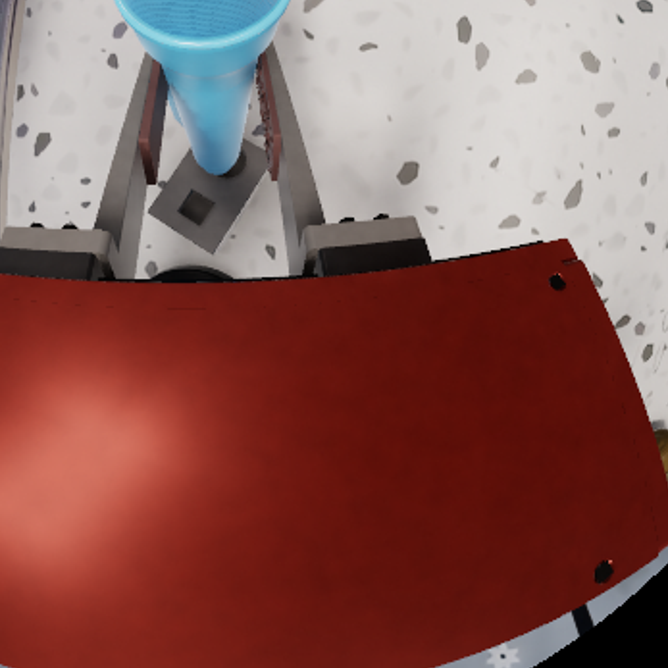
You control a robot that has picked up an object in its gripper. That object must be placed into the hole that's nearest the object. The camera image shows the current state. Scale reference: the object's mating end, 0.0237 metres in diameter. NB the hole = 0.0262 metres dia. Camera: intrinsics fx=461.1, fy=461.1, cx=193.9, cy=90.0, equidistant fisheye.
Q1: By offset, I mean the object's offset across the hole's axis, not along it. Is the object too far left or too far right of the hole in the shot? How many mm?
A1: Left, 6.7 mm
